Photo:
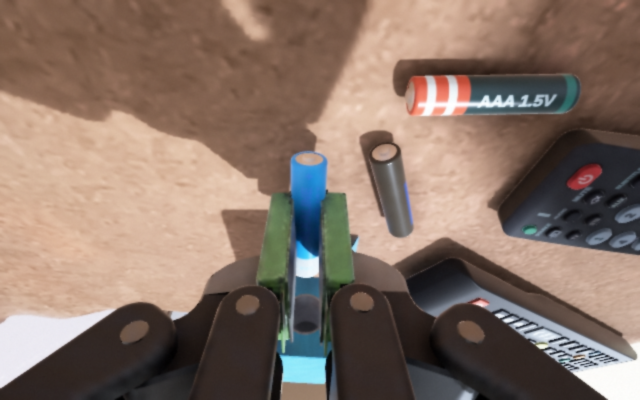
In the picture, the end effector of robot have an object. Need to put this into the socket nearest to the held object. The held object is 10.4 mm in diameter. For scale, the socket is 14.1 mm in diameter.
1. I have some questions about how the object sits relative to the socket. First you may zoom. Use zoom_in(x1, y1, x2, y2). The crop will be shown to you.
zoom_in(210, 180, 400, 370)
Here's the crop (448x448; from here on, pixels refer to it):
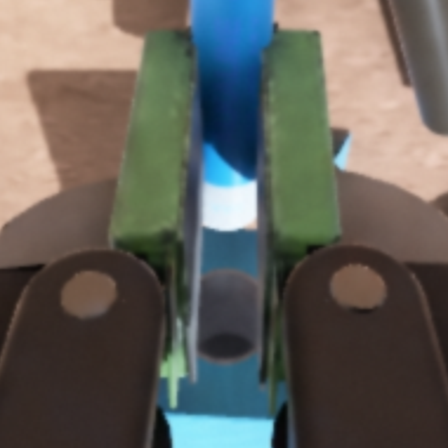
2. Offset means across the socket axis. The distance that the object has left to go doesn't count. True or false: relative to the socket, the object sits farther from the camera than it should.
True
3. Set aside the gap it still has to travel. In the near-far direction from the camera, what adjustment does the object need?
Move it nearer the camera.
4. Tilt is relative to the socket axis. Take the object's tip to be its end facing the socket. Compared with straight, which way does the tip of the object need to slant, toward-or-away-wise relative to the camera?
Away from the camera
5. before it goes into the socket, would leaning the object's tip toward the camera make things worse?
yes
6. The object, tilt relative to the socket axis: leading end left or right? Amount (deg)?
2° left
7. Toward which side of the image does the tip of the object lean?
Left
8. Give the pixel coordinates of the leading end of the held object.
(226, 206)
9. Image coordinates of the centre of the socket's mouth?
(225, 314)
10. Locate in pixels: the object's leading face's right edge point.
(260, 206)
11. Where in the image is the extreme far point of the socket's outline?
(224, 273)
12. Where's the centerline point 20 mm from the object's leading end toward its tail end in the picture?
(229, 102)
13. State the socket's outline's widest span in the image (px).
88
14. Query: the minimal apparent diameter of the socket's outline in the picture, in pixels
85
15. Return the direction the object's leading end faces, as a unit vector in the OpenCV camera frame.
[-0.05, 0.82, 0.57]
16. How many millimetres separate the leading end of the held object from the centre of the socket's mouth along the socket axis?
18.7 mm
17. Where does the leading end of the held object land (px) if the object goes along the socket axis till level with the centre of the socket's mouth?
(226, 261)
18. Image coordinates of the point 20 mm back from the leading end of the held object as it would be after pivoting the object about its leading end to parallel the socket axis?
(225, 129)
